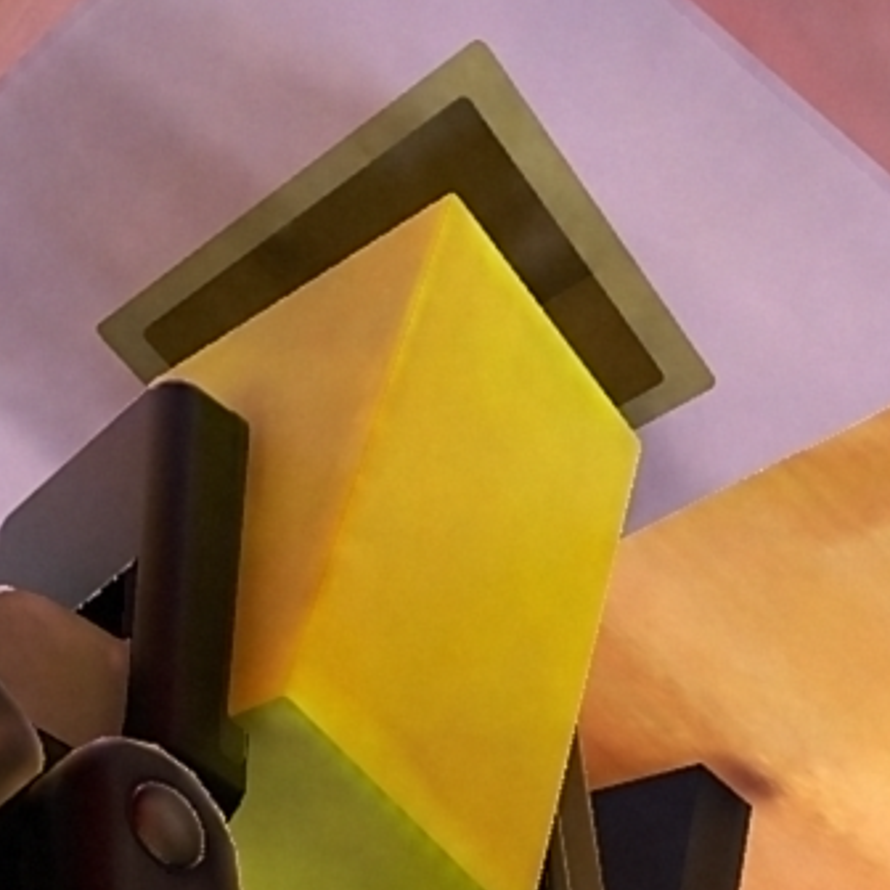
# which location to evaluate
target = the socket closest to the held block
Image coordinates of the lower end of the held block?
[389, 411]
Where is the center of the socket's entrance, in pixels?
[396, 355]
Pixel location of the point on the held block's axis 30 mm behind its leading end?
[275, 753]
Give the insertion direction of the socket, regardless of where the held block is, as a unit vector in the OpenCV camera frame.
[0.20, -0.72, 0.66]
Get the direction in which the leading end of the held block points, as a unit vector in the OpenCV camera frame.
[0.25, -0.75, 0.61]
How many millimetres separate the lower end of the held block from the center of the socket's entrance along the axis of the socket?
5 mm
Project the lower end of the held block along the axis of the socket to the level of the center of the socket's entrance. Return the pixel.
[403, 362]
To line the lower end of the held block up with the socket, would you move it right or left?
Left
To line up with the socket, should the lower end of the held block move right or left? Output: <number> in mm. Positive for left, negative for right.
+1
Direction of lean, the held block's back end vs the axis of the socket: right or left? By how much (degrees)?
Left, 2°
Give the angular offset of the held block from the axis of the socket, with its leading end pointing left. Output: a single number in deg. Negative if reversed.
-2
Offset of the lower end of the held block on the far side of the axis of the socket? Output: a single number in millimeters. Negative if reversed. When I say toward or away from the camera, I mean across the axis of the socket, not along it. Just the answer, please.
+1
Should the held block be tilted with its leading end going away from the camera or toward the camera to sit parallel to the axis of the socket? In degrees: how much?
Away, 4°
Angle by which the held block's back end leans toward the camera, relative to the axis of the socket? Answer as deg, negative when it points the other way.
-4
